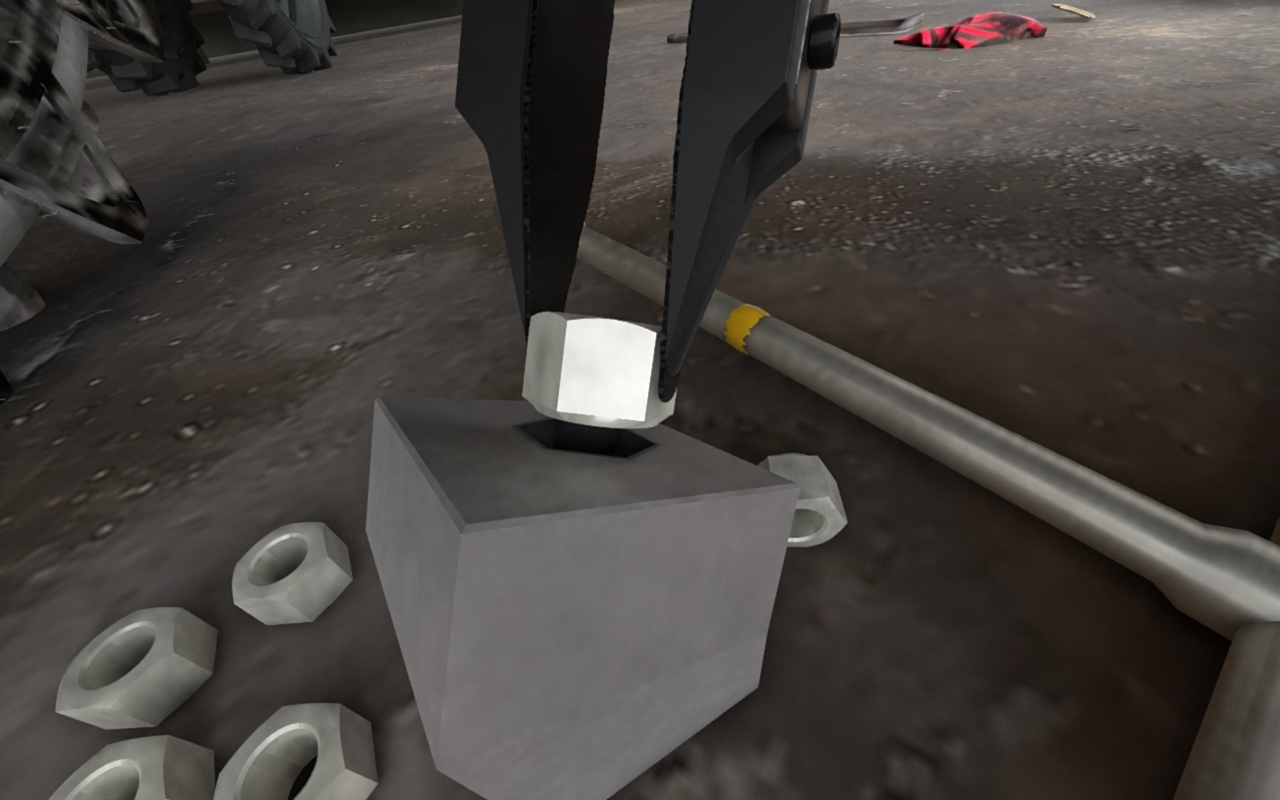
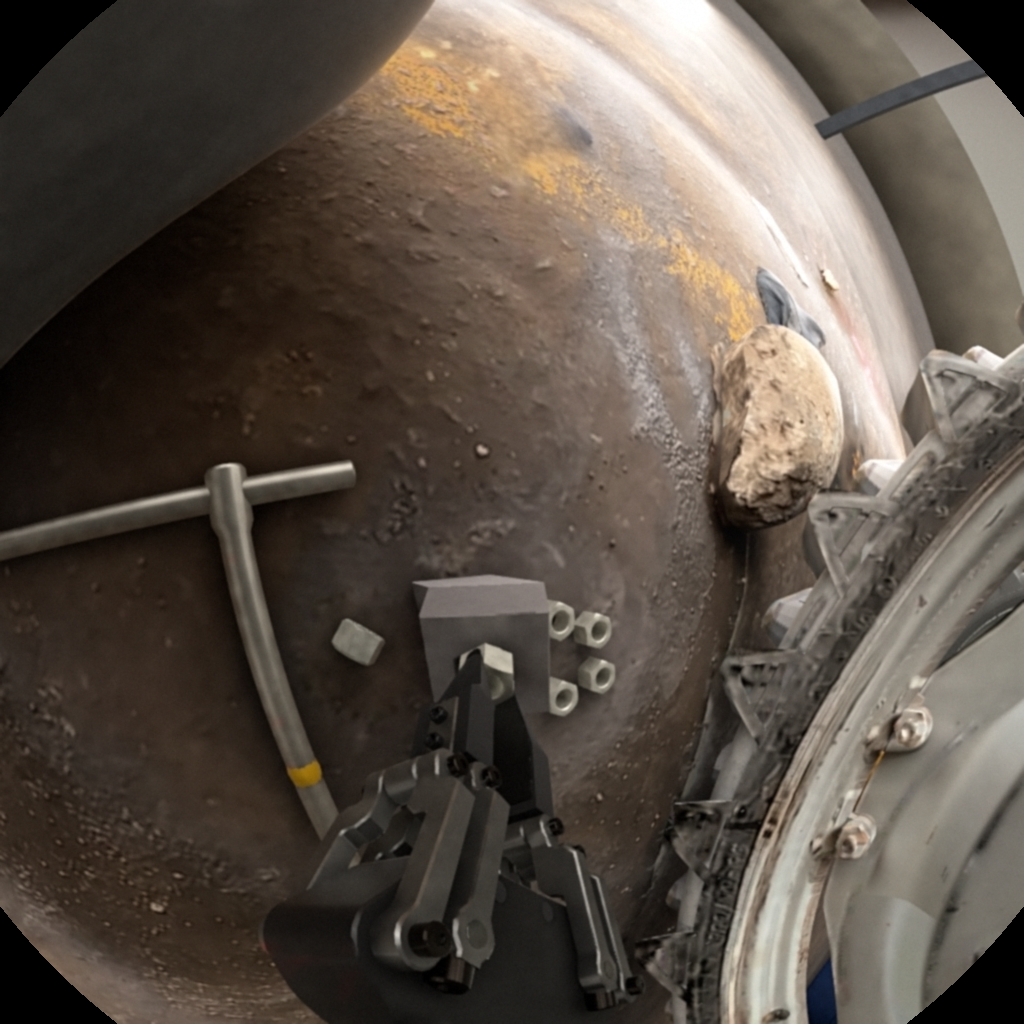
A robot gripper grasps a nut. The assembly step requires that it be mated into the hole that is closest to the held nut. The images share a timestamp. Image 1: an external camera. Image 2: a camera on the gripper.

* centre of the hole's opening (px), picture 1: [587, 435]
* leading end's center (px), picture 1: [597, 414]
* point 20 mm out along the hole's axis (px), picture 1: [605, 316]
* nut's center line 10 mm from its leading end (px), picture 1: [606, 348]
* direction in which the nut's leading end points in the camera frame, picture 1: [-0.13, 0.98, 0.12]
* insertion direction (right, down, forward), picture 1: [-0.16, 0.97, 0.17]
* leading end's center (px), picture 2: [487, 663]
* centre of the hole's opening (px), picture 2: [481, 670]
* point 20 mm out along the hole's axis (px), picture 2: [478, 702]
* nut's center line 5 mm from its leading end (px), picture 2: [487, 671]
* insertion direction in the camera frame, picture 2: [-0.02, -0.30, 0.95]
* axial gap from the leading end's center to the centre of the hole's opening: 6 mm
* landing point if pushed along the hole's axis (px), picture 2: [488, 655]
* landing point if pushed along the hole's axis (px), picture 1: [592, 450]
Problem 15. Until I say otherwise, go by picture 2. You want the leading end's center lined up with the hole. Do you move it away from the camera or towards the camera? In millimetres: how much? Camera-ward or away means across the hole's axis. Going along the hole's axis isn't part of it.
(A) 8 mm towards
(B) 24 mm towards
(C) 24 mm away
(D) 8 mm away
D
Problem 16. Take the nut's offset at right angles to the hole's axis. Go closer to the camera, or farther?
Farther.
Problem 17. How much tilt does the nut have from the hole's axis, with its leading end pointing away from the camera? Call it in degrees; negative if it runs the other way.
-3
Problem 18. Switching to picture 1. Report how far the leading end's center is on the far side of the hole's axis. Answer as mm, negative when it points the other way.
-8
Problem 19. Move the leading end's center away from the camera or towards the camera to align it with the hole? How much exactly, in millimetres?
away, 8 mm
